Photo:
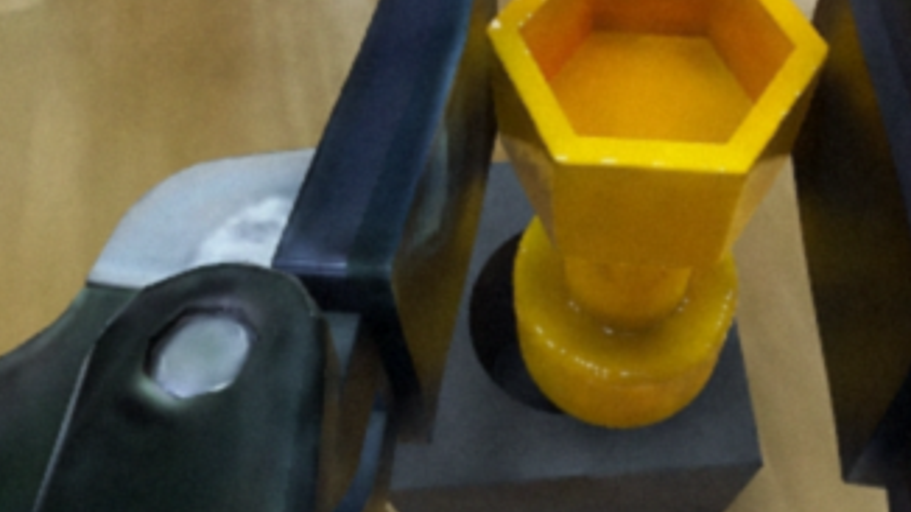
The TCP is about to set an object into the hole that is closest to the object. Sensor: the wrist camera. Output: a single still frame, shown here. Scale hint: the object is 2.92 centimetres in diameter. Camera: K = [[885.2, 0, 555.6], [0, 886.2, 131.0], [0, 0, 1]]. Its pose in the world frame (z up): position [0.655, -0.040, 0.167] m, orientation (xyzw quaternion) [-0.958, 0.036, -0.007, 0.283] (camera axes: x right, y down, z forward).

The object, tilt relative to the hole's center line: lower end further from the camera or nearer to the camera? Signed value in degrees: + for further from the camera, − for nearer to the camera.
0
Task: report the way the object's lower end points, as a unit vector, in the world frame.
[0.00, -0.01, -1.00]
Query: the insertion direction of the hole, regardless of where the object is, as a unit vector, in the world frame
[0.00, 0.00, -1.00]
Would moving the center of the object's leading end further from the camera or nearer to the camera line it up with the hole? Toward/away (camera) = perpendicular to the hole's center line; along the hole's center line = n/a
Further
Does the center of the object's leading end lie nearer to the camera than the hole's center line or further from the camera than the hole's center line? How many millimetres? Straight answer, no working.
2.1 mm nearer
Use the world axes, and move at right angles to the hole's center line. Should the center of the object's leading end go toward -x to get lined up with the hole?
Yes
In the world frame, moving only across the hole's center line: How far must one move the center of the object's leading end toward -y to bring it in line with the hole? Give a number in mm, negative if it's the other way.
-3.3
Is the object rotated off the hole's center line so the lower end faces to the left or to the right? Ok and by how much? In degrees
0°
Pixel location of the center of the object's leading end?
(618, 328)
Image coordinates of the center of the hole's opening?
(570, 311)
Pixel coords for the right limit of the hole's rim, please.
(672, 320)
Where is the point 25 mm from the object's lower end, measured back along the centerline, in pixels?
(627, 254)
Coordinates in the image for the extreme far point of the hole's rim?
(578, 220)
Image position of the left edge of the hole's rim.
(468, 302)
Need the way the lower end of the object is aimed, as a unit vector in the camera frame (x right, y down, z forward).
[0.01, 0.55, 0.84]
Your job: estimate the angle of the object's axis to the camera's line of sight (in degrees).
21
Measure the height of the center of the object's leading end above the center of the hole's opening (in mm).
0.3
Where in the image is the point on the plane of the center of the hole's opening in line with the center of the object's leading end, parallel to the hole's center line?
(618, 329)
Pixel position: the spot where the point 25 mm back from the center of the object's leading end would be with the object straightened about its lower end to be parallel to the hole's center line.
(628, 255)
